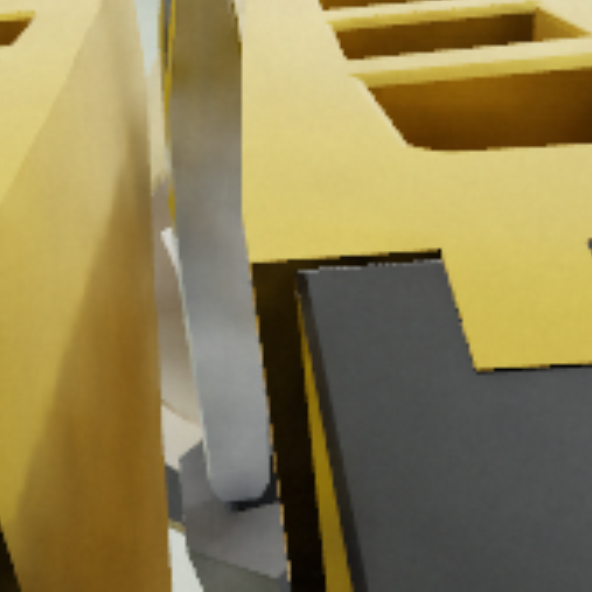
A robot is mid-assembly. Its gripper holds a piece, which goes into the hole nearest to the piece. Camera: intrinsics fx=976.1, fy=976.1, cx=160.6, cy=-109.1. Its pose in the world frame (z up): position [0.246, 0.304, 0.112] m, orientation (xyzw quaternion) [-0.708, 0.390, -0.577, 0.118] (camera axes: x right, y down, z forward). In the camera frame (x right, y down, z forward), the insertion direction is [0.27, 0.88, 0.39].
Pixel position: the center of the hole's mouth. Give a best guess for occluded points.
[260, 481]
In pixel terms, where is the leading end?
[239, 486]
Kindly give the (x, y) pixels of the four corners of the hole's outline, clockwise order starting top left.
[218, 468], [294, 449], [304, 495], [224, 515]
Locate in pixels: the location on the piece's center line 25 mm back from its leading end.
[225, 335]
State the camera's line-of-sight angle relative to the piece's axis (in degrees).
29
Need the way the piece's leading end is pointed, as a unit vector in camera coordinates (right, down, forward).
[0.09, 0.87, 0.48]
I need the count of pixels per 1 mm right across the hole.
9.2
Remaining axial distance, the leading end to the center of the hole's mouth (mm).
2.0 mm
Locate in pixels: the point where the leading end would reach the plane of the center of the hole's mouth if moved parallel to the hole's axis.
[244, 498]
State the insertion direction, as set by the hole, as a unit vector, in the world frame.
[0.00, -0.88, -0.47]
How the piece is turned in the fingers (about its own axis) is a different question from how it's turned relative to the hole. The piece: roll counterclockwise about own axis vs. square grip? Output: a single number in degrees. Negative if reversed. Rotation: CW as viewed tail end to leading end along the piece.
4
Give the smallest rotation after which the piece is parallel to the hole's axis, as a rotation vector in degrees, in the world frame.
[-10, 2, -4]
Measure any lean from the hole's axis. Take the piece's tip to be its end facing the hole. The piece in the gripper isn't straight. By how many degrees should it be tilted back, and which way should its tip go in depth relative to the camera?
7°, tip toward the camera
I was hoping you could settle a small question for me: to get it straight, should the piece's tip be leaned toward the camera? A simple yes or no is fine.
Yes
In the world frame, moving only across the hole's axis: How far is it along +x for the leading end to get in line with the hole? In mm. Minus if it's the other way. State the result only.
1.6
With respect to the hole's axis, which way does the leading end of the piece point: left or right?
Left
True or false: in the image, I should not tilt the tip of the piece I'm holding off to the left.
True
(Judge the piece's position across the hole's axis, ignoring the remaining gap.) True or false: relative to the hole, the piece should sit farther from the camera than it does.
True
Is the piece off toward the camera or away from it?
toward
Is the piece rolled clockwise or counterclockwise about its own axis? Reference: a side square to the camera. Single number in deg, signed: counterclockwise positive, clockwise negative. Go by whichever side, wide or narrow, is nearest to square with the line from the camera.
2
